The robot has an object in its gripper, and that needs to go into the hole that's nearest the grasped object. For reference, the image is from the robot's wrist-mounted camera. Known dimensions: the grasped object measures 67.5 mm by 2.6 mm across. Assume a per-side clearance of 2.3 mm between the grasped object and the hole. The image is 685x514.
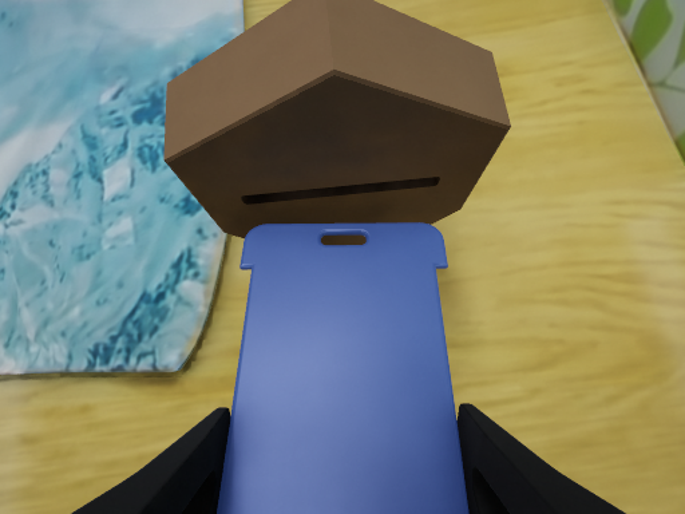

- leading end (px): [343, 224]
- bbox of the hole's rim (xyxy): [239, 176, 441, 204]
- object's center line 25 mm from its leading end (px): [343, 287]
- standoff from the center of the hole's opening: 14.3 mm
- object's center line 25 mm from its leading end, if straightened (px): [350, 294]
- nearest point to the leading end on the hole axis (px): [344, 227]
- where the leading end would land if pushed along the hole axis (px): [339, 187]
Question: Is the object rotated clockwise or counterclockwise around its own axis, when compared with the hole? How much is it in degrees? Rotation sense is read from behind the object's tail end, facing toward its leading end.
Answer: 1° clockwise
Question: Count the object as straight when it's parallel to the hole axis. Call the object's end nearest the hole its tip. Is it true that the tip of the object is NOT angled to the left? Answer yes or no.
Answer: yes
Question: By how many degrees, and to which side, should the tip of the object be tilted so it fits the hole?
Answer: 5° to the left
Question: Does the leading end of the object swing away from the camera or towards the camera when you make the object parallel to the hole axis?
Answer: towards
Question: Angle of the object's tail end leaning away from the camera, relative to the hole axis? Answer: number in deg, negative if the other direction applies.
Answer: -15
